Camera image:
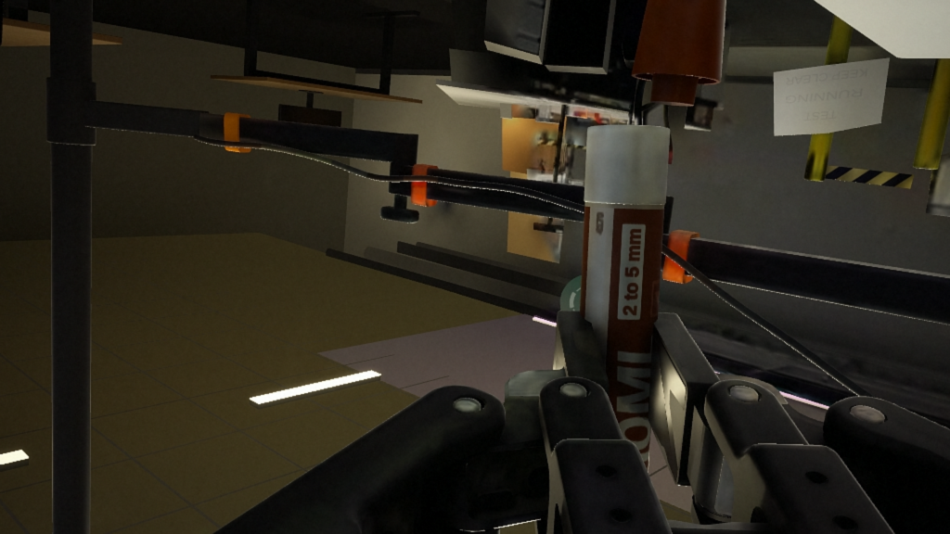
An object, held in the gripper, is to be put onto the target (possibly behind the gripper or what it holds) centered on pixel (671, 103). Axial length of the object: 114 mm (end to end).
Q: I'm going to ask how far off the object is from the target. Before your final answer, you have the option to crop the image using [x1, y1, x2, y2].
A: [540, 0, 780, 240]
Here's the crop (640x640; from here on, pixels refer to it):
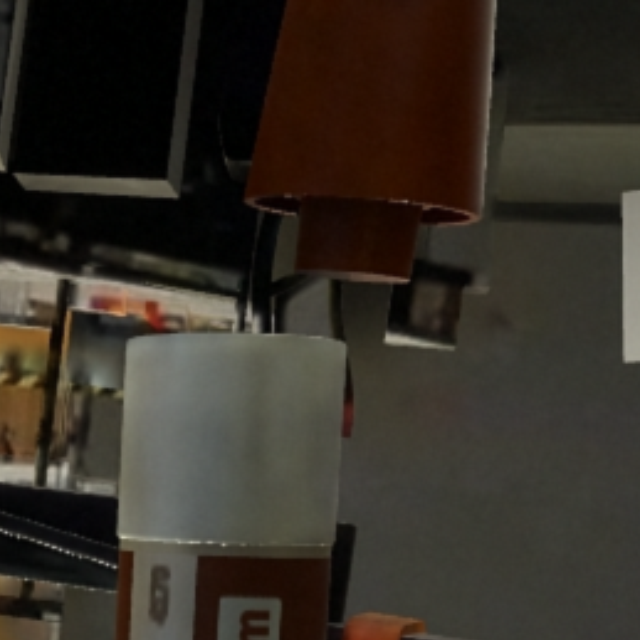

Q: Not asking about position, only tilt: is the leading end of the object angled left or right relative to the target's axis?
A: left

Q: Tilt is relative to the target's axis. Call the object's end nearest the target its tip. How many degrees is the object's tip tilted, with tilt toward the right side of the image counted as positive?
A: -5°

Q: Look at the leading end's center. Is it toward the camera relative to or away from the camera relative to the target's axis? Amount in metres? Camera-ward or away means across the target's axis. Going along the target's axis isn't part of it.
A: Hard to tell from this view: somewhere between 0.0070 m toward and 0.0040 m away. I'd look again from closer, or from another side.

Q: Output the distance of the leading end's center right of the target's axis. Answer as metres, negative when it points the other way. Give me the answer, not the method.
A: -0.0085

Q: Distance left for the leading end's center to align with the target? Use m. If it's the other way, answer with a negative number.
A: -0.0085

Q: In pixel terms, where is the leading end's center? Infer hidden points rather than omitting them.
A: [235, 340]

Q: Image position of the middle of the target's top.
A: [351, 276]

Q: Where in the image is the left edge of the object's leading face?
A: [126, 339]

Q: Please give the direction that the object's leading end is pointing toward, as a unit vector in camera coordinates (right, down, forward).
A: [0.03, -0.99, -0.12]

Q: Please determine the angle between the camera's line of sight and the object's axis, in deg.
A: 86°

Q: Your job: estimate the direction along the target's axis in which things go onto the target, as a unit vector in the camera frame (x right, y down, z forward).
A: [0.10, -0.98, -0.17]

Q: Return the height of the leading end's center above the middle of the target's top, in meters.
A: 0.0059 m

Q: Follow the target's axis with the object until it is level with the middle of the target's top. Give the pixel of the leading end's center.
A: [245, 267]
